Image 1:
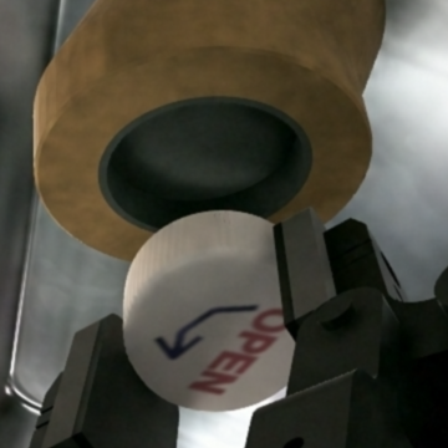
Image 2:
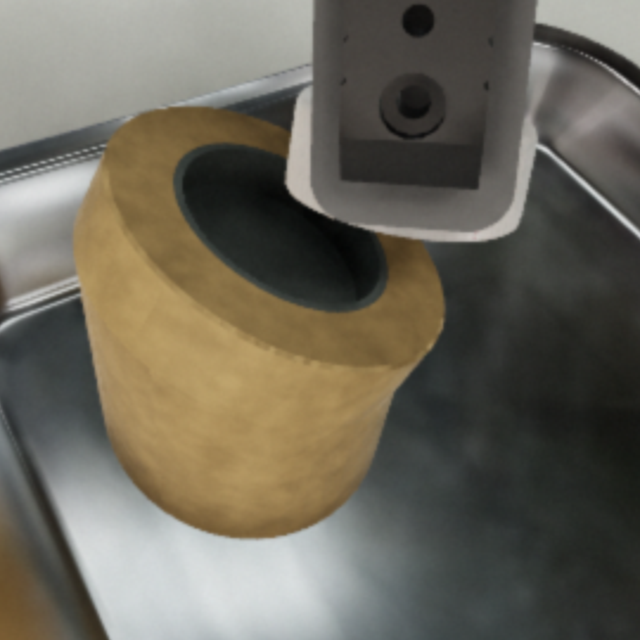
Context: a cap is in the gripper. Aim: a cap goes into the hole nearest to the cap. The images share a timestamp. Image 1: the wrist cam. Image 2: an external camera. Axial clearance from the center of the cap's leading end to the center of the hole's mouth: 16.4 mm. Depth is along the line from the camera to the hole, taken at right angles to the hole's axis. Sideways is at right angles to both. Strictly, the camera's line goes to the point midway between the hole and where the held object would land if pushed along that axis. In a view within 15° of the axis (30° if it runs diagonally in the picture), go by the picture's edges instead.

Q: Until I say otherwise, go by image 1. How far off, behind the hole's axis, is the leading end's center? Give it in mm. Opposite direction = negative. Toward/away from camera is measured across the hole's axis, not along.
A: 12.7

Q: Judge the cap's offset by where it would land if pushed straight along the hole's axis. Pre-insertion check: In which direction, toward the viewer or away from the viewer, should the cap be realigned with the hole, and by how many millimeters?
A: Toward the viewer, 12.7 mm

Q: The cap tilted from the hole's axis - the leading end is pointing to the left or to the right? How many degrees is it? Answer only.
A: 0.7° right

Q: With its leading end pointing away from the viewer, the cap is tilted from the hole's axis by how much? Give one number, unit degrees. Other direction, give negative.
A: 24.8
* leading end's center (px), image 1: (218, 294)
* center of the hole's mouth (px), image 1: (206, 172)
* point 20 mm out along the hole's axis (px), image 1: (219, 268)
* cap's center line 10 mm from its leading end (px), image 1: (222, 327)
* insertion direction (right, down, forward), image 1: [-0.13, -0.78, 0.62]
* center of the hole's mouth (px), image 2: (286, 221)
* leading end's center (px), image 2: (402, 196)
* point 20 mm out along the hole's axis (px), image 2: (351, 116)
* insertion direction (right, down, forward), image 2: [-0.45, 0.70, 0.55]
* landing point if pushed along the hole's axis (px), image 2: (342, 279)
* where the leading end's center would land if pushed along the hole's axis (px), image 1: (208, 217)

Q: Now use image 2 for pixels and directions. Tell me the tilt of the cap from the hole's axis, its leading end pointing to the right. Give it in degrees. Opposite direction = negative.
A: 23.5

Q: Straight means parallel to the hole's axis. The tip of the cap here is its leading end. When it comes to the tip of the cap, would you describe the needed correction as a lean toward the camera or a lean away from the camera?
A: Away

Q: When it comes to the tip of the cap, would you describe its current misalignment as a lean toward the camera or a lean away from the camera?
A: Toward
